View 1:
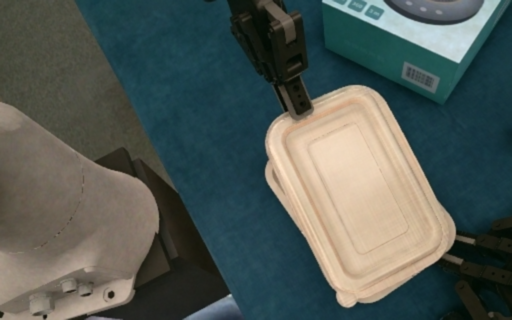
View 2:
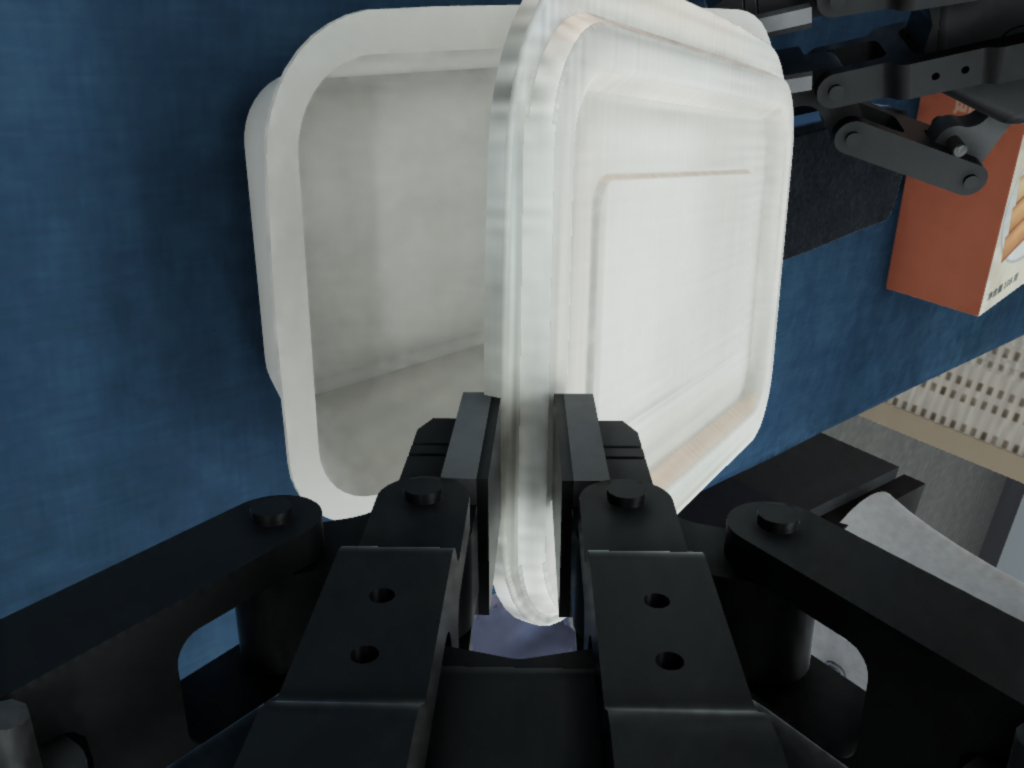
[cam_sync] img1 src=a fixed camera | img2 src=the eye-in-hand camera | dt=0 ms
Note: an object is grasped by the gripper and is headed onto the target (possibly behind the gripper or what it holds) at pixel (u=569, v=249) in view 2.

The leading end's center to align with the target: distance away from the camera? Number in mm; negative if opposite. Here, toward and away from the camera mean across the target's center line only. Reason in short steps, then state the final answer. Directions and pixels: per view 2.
View 2: leading end at (672, 282), target at (569, 249)
View 1: leading end at (356, 187), target at (354, 198)
Let g be the gap along the axis, d the offset away from view 2's camera, and s the offset downward in view 2
s ≈ -1.2 mm
In view 2 it looks 27.7 mm out along the axis: 0.76 g + 0.65 d = 27.7
In view 1 it looks 10.5 mm out along the axis: 0.29 g - 0.92 d - 0.27 s = 10.5
Solving: g = 36.2 mm, d = 0.3 mm
Answer: -0.3

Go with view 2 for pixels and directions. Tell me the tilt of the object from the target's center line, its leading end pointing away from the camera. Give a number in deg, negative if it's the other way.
-14

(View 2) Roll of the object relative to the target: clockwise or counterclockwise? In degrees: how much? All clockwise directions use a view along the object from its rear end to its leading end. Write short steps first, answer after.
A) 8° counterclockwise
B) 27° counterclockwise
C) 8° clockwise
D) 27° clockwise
Across its leading end, its midline runs from (657, 519) to (690, 9)
Matched to the target, that would run from (669, 505) to (677, 6)
So it's rolled about 8° clockwise
Answer: C

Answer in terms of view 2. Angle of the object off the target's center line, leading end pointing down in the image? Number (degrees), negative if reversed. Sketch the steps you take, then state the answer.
Leading end at (672, 282)
10 mm back along its center line: (711, 285)
If it were straight, that would be at (704, 293)
The difference has a component of 9.7 px up in the image
At about 4.06 px/mm, that's 9.7 / 4.06 = 2.4 mm
Its rear end leans asin(2.4 / 10) = 14° that way, so its leading end points down in the image
Answer: 14
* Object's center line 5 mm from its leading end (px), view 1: (358, 186)
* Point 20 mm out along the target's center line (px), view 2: (623, 269)
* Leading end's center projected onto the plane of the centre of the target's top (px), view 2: (572, 246)
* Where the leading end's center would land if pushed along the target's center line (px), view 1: (356, 198)
